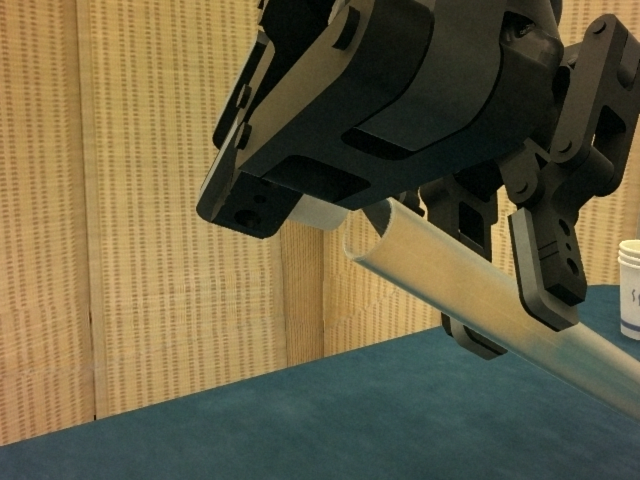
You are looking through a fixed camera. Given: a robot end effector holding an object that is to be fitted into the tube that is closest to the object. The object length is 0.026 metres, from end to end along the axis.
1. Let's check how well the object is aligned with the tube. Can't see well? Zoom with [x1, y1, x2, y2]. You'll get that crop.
[290, 150, 420, 280]
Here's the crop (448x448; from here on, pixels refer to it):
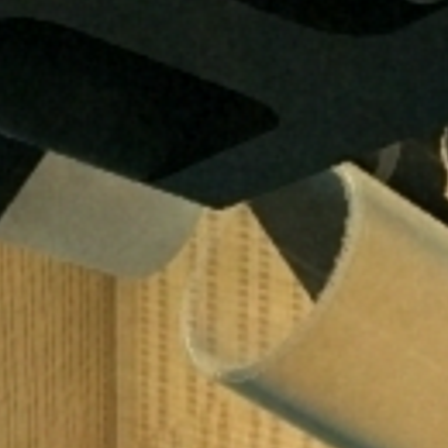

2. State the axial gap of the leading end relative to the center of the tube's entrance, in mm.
5.2 mm

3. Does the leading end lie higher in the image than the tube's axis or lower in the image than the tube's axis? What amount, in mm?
Higher, 0.5 mm

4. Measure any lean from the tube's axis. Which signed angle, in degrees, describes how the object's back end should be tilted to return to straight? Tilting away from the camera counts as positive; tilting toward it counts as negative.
-6°

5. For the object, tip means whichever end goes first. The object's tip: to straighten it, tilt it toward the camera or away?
Away, by 6°.

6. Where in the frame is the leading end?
(173, 199)

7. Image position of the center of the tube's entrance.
(262, 260)

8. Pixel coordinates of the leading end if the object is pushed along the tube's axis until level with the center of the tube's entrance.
(219, 227)

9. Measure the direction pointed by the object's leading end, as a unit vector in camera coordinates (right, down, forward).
[0.86, 0.36, 0.37]

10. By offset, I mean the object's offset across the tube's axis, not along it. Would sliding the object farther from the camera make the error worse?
Yes

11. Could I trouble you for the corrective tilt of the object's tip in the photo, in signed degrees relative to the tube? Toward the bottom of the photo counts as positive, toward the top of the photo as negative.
+7°

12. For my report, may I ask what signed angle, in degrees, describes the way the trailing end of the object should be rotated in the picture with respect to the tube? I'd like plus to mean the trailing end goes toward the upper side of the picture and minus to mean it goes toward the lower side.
+7°
